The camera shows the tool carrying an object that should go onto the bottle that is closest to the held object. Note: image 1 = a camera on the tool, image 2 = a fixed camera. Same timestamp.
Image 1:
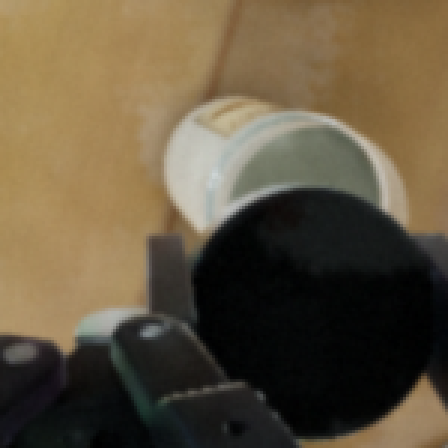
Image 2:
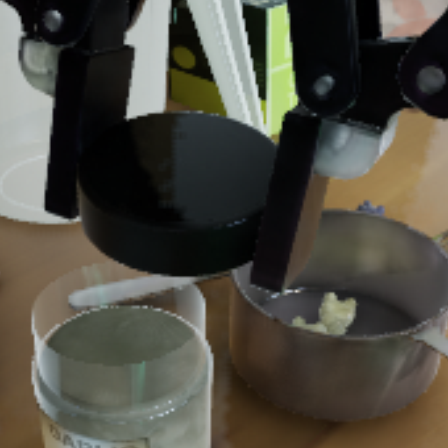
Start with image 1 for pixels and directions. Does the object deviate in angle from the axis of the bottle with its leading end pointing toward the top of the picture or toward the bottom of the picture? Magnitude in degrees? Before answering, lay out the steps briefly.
Leading end at [297, 302]
10 mm back along its center line: [309, 312]
If it were straight, that would be at [313, 318]
The difference has a component of 5.8 px toward the top of the picture
At about 5.46 px/mm, that's 5.8 / 5.46 = 1.1 mm
Its tail end leans asin(1.1 / 10) = 6° that way, so its leading end points toward the bottom of the picture
So: 6° down
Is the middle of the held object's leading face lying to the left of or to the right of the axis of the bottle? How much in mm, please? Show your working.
Leading end at [297, 302], bottle at [300, 208]
Gap along the axis ≈ 36.0 mm
Pushed straight on, it lands at [252, 257]
Its miss has a component of 46.6 px left
Scale that way ≈ 4.26 px/mm
Offset = 46.6 / 4.26 = 10.9 mm
So: 10.9 mm left
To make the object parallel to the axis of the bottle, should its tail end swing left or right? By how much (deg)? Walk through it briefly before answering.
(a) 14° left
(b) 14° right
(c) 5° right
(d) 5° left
Leading end at [297, 302]
10 mm back along its center line: [309, 312]
If it were straight, that would be at [313, 318]
The difference has a component of 4.5 px left
At about 5.5 px/mm, that's 4.5 / 5.5 = 0.8 mm
Its tail end leans asin(0.8 / 10) = 5° that way, so its leading end points right
So: c
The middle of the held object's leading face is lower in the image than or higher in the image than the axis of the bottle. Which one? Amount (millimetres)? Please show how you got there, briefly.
Leading end at [297, 302], bottle at [300, 208]
Gap along the axis ≈ 36.0 mm
Pushed straight on, it lands at [252, 257]
Its miss has a component of 48.8 px toward the bottom of the picture
Scale that way ≈ 4.26 px/mm
Offset = 48.8 / 4.26 = 11.5 mm
So: 11.5 mm lower
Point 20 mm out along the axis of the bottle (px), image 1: [328, 225]
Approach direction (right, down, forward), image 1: [-0.08, -0.11, 0.99]
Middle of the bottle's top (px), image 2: [121, 351]
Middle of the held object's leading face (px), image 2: [182, 209]
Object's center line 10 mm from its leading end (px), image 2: [182, 171]
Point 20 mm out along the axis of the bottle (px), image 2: [116, 283]
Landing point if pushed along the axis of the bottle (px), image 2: [184, 338]
